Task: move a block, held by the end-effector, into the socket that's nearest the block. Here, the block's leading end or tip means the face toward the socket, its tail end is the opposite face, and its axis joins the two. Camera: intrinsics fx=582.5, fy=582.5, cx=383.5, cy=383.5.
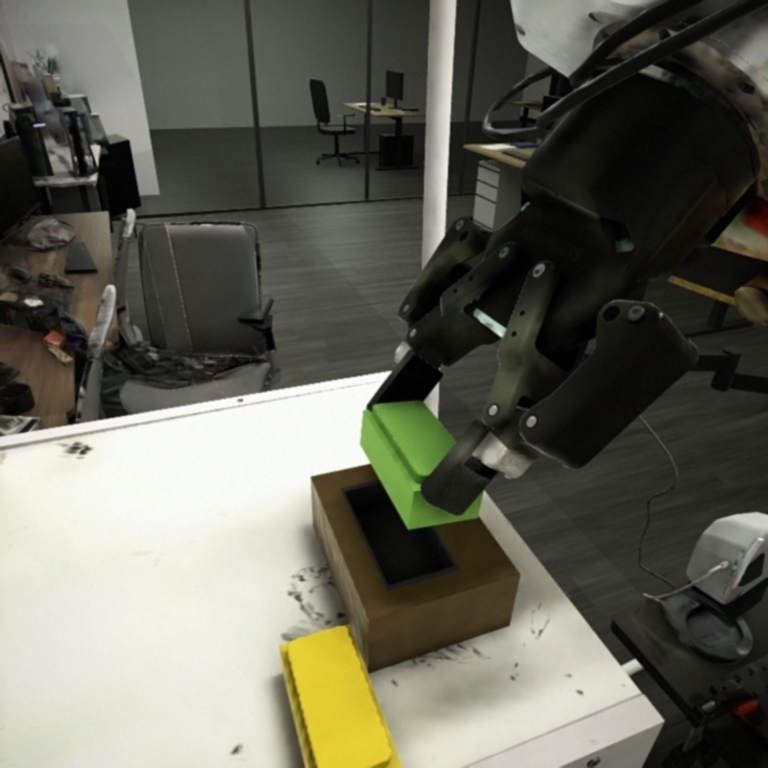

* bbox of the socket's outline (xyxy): [344, 478, 454, 585]
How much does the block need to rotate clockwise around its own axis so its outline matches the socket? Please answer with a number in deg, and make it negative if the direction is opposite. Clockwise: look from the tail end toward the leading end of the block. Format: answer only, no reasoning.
-1.0
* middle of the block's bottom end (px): (414, 478)
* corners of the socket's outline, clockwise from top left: (344, 491), (401, 478), (454, 566), (388, 585)
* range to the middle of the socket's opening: 29.6 cm
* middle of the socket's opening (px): (395, 526)
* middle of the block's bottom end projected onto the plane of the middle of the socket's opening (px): (410, 533)
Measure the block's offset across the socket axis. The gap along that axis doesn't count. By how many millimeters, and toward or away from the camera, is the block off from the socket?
4 mm toward the camera.
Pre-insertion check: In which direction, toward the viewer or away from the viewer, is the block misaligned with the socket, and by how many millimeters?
Toward the viewer, 4 mm
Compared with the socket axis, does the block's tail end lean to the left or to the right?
right
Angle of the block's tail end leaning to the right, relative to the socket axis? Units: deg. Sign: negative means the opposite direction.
+3.9
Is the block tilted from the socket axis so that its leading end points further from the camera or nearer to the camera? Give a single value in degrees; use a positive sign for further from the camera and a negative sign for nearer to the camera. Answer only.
-4.6
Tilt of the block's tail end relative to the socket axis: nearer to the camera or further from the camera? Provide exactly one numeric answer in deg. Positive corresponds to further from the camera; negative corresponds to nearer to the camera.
+4.6
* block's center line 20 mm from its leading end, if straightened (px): (416, 442)
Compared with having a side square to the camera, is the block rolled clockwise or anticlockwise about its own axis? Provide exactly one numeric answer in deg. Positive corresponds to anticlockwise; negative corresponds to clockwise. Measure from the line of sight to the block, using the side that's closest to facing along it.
+27.5
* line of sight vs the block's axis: 54.8 deg
